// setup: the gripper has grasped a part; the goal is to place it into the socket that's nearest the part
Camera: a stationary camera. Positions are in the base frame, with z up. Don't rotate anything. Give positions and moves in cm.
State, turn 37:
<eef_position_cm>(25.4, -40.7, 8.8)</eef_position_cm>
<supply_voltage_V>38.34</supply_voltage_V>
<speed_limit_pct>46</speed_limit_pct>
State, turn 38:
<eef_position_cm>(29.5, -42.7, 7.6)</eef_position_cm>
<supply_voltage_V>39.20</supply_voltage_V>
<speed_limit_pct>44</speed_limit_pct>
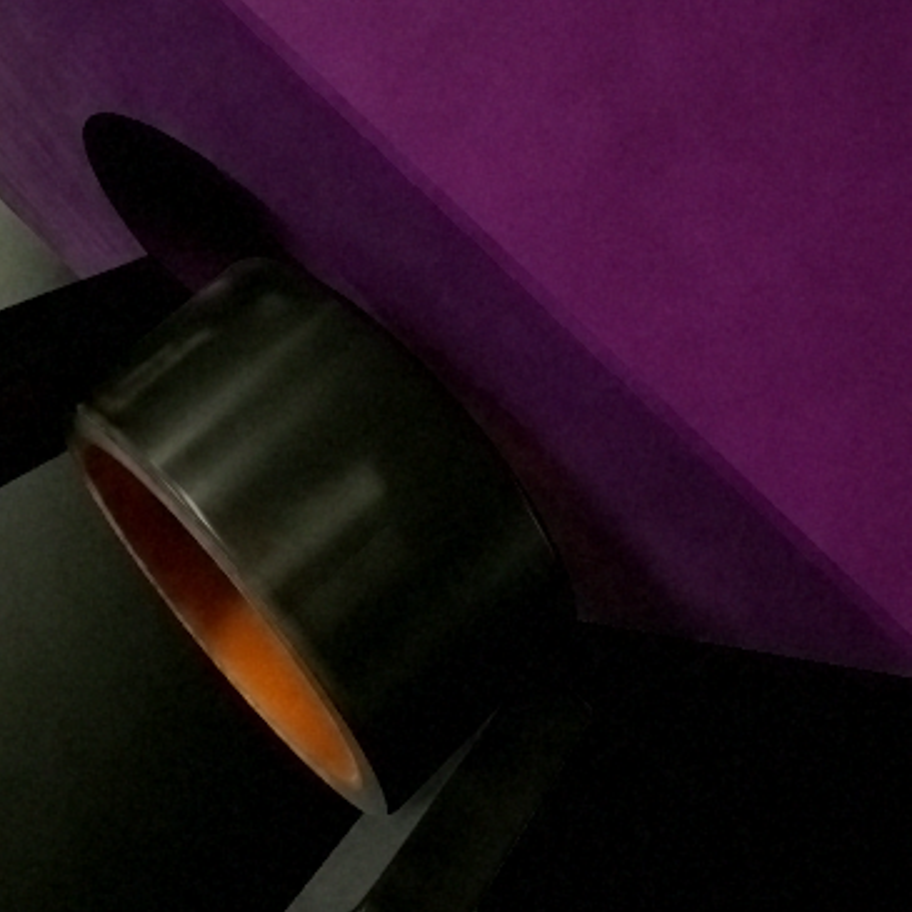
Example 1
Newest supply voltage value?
39.20 V

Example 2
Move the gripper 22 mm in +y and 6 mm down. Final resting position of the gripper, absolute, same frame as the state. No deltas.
(29.5, -40.5, 7.0)

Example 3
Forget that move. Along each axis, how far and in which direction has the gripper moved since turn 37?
(4.1, -2.0, -1.2)
